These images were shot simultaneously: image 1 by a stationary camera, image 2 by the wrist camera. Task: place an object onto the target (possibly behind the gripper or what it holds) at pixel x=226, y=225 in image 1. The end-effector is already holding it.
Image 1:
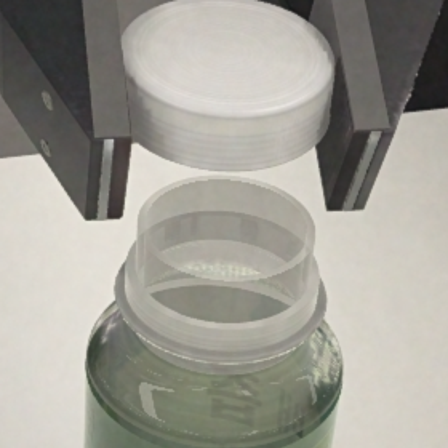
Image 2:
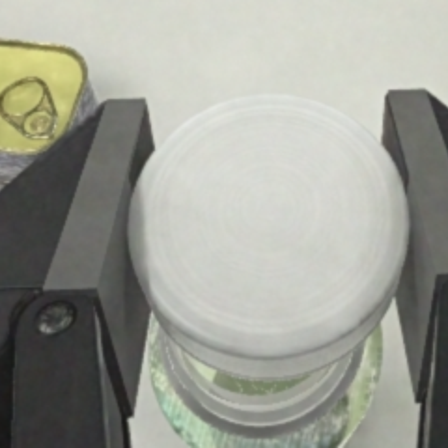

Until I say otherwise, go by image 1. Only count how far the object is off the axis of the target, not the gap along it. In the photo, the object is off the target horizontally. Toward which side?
The left side
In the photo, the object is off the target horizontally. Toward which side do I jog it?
The right side
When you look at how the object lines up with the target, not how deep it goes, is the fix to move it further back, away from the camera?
Yes
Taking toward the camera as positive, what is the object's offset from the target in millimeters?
2.7 mm
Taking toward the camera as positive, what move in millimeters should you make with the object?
-2.7 mm
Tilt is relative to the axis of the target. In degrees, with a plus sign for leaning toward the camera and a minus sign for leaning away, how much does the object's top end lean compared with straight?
+3.3°
